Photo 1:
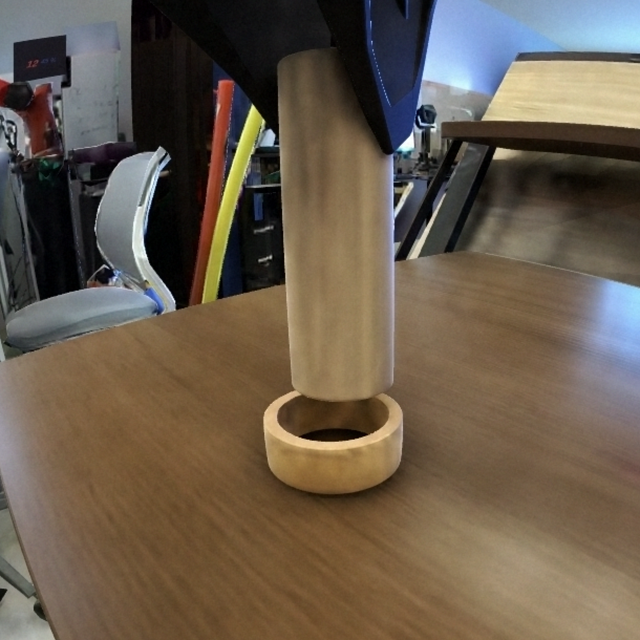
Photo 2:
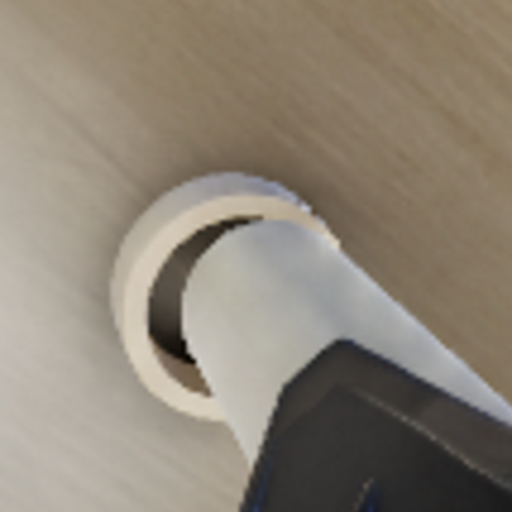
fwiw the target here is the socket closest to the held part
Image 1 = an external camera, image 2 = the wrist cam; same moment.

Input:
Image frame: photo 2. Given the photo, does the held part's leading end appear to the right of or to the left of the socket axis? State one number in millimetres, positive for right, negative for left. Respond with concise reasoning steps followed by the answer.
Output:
Leading end at (266,304), socket at (240,308)
Gap along the axis ≈ 8.4 mm
Pushed straight in, it lands at (255,288)
Its miss has a component of 15.2 px right
Scale that way ≈ 5.63 px/mm
Offset = 15.2 / 5.63 = 2.7 mm
Answer: 2.7

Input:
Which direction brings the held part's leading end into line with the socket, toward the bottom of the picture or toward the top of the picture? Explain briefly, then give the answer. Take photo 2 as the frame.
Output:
Leading end at (266,304), socket at (240,308)
Gap along the axis ≈ 8.4 mm
Pushed straight in, it lands at (255,288)
Its miss has a component of 18.1 px toward the top of the picture
Scale that way ≈ 5.56 px/mm
Offset = 18.1 / 5.56 = 3.3 mm
Answer: down

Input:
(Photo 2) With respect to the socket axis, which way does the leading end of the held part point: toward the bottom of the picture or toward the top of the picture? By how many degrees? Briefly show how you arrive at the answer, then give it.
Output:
Leading end at (266,304)
20 mm back along its center line: (296,344)
If it were straight, that would be at (298,349)
The difference has a component of 5.4 px toward the top of the picture
At about 6.27 px/mm, that's 5.4 / 6.27 = 0.9 mm
Its rear end leans asin(0.9 / 20) = 3° that way, so its leading end points toward the bottom of the picture
Answer: down, 3°
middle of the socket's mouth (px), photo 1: (332,412)
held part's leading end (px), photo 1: (342,382)
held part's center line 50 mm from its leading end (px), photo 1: (337,205)
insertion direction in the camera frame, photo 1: [0.02, 0.89, 0.45]
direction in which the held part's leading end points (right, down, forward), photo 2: [-0.31, -0.04, 0.95]
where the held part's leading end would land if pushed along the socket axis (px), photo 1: (343,407)
